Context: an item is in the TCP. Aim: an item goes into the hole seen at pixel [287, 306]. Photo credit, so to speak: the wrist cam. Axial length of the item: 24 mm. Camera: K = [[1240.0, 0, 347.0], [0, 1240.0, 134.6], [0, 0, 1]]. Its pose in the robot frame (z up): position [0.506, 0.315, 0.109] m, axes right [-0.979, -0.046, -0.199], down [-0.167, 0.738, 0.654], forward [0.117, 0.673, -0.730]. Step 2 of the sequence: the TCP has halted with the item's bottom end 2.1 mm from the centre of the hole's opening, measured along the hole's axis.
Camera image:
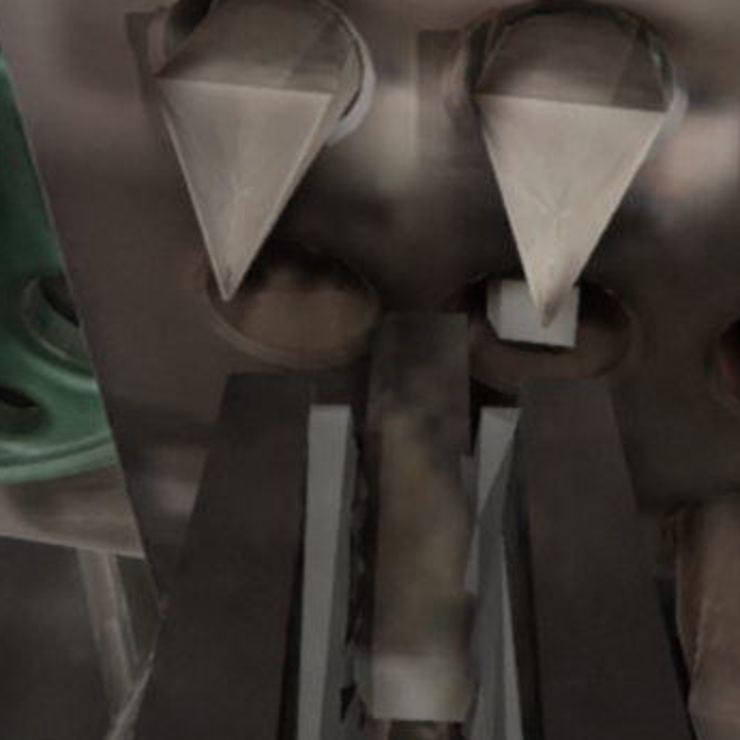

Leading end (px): (419, 347)
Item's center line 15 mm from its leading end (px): (416, 540)
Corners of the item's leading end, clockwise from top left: (372, 311), (467, 313), (464, 381), (373, 378)
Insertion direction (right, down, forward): [0.20, -0.65, 0.73]
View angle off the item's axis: 44.3°
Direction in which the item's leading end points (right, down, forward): [0.06, -0.57, 0.82]
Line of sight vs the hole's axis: 51.4°
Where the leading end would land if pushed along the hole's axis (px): (424, 321)

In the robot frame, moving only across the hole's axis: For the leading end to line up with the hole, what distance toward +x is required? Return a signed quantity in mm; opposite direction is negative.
9.3

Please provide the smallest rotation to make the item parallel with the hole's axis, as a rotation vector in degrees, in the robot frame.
[-8, 8, 0]

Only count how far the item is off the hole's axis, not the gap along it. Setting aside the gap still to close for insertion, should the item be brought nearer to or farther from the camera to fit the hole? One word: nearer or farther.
farther

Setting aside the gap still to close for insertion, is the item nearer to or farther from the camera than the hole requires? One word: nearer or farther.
nearer

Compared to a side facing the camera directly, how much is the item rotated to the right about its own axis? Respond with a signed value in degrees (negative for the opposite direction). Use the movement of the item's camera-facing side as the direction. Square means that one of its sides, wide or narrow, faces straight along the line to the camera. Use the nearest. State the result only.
-0.1

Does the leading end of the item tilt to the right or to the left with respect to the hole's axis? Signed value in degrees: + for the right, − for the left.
-6.9

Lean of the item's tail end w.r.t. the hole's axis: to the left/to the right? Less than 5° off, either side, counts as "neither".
Right

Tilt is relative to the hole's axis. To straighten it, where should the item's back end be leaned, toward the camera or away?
It should be leaned away from the camera.

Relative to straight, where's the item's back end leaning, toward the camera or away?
It's leaning toward the camera.

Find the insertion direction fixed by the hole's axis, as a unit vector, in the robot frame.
[0.00, 0.00, -1.00]

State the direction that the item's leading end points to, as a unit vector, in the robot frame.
[0.13, 0.13, -0.98]
